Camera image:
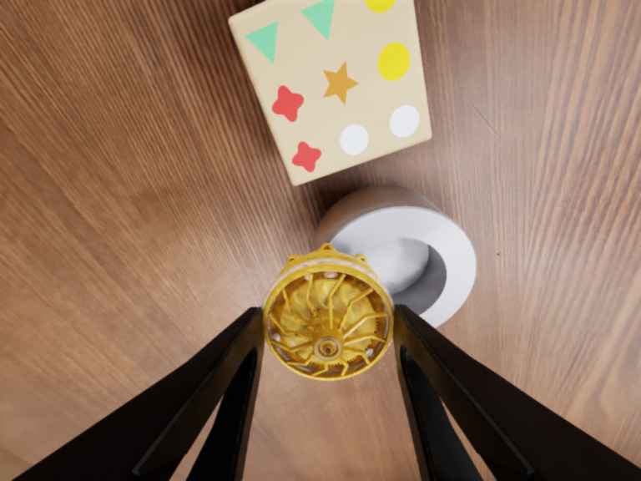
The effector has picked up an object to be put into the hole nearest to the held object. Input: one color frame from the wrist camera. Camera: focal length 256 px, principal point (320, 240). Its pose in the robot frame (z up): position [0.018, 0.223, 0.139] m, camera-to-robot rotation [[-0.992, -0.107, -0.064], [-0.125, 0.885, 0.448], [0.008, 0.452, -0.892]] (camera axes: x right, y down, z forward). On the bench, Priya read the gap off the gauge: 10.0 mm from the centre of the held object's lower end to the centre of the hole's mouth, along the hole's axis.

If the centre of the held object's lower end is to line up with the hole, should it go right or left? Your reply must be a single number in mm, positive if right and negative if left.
31.8
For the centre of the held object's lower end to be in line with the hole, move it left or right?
Right
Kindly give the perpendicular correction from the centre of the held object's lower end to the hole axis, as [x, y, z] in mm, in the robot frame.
[-33.3, -2.5, 0.0]
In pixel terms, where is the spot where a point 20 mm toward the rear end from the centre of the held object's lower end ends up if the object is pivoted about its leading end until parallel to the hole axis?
(328, 328)
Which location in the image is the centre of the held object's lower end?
(326, 295)
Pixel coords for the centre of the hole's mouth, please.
(393, 284)
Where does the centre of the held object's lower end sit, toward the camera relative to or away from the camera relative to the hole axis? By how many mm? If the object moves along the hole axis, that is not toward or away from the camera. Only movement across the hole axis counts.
10.2 mm toward
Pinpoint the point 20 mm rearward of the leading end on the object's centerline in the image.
(327, 320)
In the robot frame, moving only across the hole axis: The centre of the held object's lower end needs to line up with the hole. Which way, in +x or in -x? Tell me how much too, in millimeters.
33.3 mm -x
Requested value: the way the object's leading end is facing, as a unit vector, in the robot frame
[-0.04, 0.18, -0.98]
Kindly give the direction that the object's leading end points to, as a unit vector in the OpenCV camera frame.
[0.01, -0.28, 0.96]
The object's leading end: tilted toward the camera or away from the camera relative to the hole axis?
Away
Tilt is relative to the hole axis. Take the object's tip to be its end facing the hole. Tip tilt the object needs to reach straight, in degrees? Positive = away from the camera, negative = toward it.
-11°
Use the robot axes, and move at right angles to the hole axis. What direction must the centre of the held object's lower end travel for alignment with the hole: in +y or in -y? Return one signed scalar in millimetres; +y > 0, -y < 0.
-2.5
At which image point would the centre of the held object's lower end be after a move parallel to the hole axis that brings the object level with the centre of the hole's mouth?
(326, 282)
